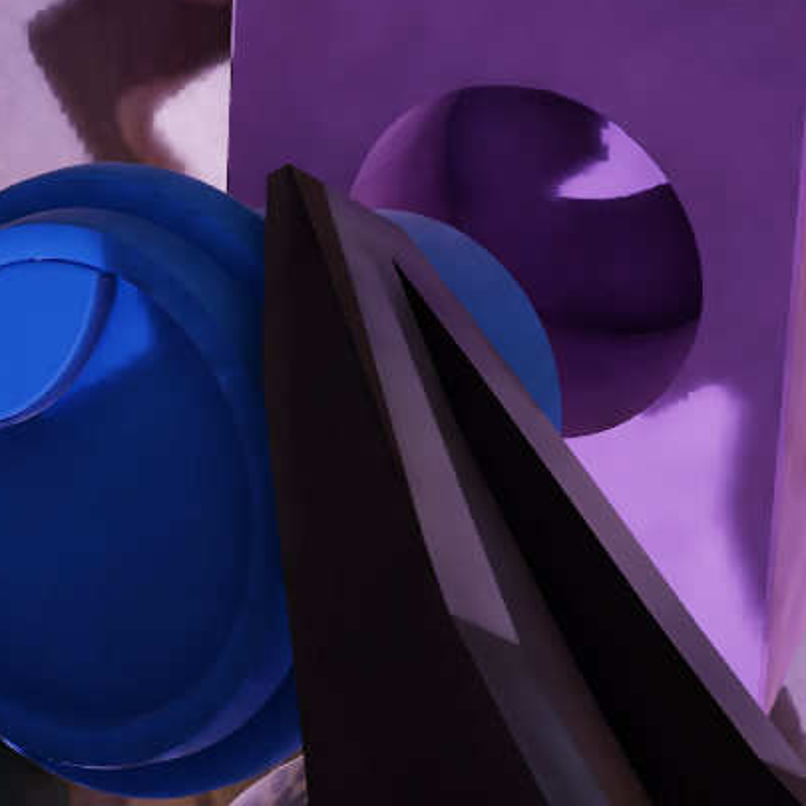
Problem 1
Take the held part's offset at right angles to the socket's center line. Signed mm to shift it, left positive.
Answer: 1.6 mm

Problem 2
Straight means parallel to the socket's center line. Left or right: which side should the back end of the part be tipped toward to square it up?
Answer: Right

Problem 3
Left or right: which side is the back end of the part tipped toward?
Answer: Left

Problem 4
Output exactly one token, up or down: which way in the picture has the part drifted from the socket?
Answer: up

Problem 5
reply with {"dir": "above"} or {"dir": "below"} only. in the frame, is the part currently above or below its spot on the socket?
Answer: {"dir": "above"}

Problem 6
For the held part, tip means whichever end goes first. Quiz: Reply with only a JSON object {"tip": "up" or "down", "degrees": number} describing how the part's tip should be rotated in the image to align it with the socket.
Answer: {"tip": "up", "degrees": 12}

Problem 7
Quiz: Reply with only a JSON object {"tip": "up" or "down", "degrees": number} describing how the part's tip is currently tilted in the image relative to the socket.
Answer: {"tip": "down", "degrees": 12}
